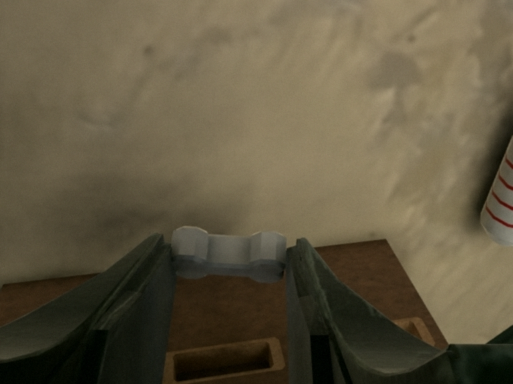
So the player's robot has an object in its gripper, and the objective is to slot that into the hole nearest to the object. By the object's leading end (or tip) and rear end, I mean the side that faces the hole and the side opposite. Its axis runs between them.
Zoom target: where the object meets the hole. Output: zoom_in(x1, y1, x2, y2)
zoom_in(130, 154, 360, 384)
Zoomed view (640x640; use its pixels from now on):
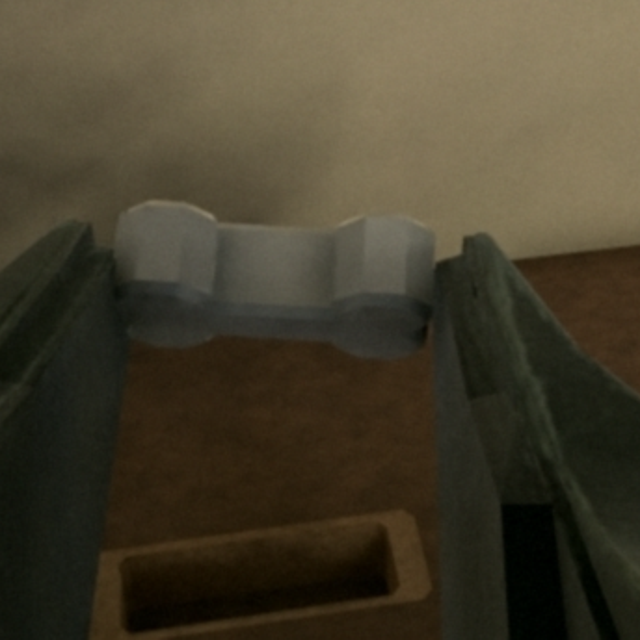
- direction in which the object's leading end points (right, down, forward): [-0.02, 0.49, 0.87]
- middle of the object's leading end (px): [277, 312]
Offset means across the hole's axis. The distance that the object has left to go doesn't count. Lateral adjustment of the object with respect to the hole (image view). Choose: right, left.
Left
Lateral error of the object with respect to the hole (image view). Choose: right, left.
Right
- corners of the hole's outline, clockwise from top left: [118, 557], [385, 519], [402, 593], [121, 635]
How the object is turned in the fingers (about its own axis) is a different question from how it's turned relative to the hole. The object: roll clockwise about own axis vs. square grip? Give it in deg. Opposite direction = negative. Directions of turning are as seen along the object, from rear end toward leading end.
+2.5
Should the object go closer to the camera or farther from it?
Closer
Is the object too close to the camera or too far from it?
Too far
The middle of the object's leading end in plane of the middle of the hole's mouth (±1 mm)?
no
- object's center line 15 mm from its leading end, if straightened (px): [271, 204]
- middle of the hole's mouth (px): [258, 575]
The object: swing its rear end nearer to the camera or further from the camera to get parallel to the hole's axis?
further
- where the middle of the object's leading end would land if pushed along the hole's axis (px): [288, 530]
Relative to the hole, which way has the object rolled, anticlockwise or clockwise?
clockwise
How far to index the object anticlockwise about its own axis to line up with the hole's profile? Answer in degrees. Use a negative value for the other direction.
+12.2
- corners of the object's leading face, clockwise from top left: [148, 262], [412, 277], [409, 363], [137, 348]
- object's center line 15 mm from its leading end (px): [273, 257]
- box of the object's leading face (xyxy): [137, 262, 412, 363]
